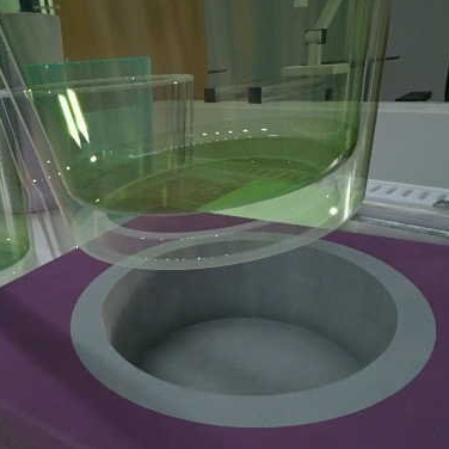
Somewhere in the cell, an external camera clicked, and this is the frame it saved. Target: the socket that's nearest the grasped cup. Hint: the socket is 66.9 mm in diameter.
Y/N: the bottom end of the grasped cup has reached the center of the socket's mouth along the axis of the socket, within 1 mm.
No
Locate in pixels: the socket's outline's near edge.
(250, 395)
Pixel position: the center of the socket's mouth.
(242, 295)
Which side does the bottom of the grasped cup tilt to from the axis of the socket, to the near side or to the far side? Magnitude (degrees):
Far side, 2°
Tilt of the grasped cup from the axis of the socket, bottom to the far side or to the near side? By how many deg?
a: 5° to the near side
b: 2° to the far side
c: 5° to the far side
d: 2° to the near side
b
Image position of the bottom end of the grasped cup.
(212, 204)
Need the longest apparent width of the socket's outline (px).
296 px
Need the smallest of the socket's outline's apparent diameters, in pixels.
155 px
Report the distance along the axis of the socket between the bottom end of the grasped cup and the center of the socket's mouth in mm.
23.1 mm
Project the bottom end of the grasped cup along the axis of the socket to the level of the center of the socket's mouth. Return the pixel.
(217, 297)
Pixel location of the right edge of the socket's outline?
(388, 291)
